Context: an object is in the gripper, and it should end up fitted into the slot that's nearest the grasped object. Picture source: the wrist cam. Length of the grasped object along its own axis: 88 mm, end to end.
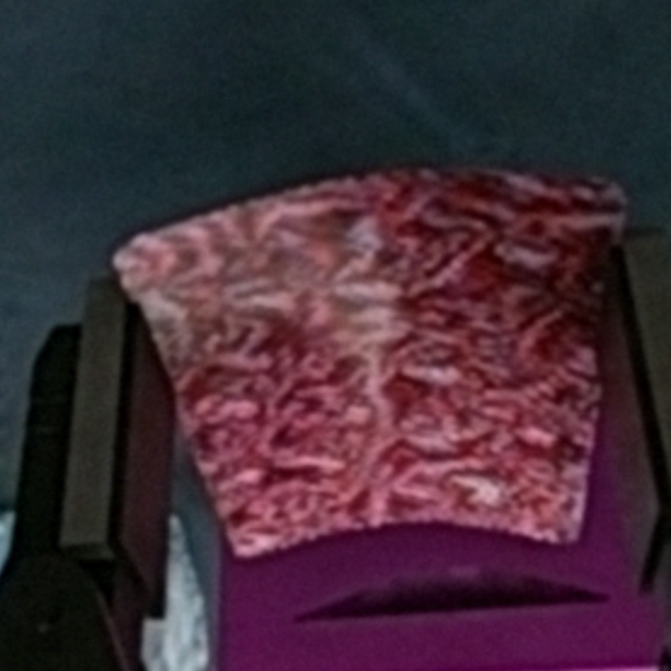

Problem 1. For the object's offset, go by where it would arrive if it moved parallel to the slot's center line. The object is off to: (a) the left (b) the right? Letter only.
a
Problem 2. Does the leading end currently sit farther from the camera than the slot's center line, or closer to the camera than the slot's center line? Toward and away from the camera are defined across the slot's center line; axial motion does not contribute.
Closer
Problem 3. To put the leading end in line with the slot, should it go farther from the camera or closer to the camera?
Farther
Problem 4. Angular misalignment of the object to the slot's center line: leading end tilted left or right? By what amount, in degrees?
Left, 3.7°
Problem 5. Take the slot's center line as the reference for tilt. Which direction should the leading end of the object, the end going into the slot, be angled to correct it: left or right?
right
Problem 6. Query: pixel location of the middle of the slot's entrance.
(446, 589)
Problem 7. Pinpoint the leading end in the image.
(404, 535)
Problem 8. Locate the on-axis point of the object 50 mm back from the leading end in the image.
(383, 378)
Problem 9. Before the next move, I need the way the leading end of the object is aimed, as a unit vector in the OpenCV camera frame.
[0.16, 0.54, 0.82]
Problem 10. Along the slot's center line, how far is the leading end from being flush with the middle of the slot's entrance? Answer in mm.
30.9 mm
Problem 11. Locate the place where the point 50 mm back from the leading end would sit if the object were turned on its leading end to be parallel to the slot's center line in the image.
(360, 384)
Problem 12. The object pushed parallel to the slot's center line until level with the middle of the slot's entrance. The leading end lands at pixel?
(423, 602)
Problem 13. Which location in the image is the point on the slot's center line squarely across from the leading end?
(429, 521)
